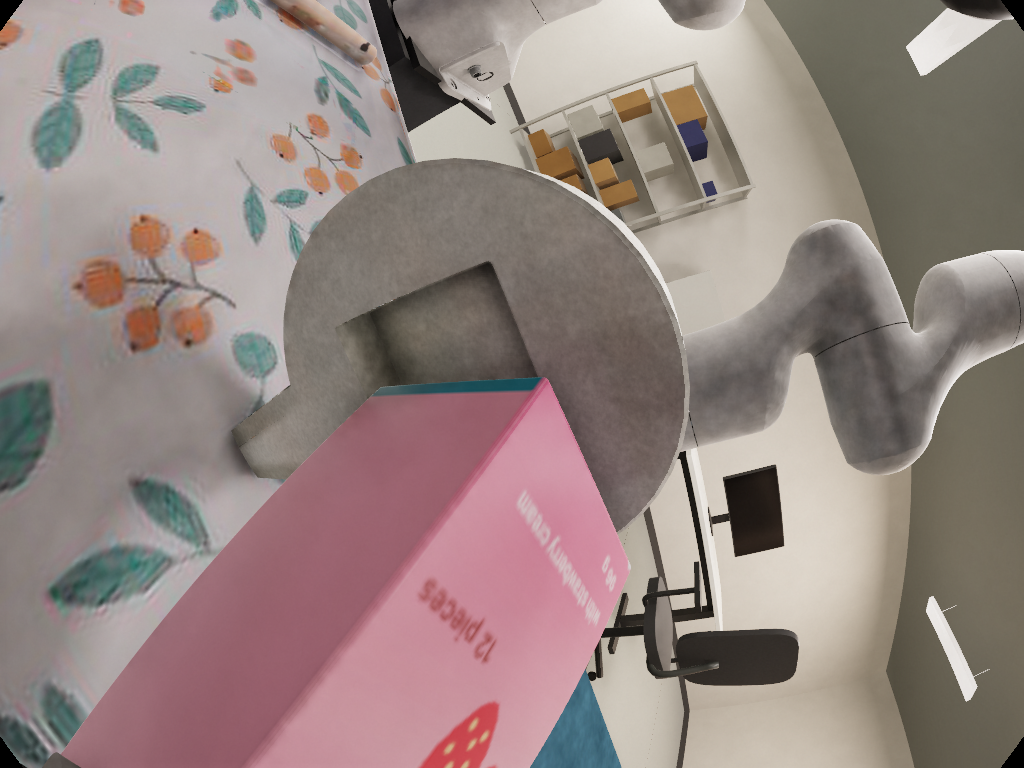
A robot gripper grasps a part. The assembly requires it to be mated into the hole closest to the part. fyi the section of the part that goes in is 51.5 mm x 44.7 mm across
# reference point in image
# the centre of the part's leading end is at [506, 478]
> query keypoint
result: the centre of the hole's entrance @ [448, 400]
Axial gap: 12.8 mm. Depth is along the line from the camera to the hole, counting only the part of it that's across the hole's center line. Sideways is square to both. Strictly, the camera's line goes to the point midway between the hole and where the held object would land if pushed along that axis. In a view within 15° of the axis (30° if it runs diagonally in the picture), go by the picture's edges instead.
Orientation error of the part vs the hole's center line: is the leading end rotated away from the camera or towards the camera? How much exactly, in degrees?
towards, 20 degrees

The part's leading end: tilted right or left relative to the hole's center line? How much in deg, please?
right, 2 degrees

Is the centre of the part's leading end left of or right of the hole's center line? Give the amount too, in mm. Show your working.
Leading end at [506, 478], hole at [448, 400]
Gap along the axis ≈ 12.8 mm
Pushed straight in, it lands at [523, 446]
Its miss has a component of 88.5 px right
Scale that way ≈ 4.27 px/mm
Offset = 88.5 / 4.27 = 20.7 mm
Final answer: right, 20.7 mm

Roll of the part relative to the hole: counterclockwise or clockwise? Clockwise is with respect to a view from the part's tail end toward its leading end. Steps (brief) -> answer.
Across its leading end, its midline runs from [448, 378] to [550, 549]
Matched to the hole, that would run from [445, 379] to [553, 549]
So it's rolled about 2° clockwise
Final answer: clockwise

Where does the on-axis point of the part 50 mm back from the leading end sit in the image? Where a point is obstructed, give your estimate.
[358, 681]

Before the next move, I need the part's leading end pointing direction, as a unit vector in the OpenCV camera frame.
[0.49, -0.59, 0.64]

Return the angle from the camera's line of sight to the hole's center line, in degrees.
37 degrees

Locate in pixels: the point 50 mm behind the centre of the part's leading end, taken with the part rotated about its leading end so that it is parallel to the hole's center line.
[389, 686]
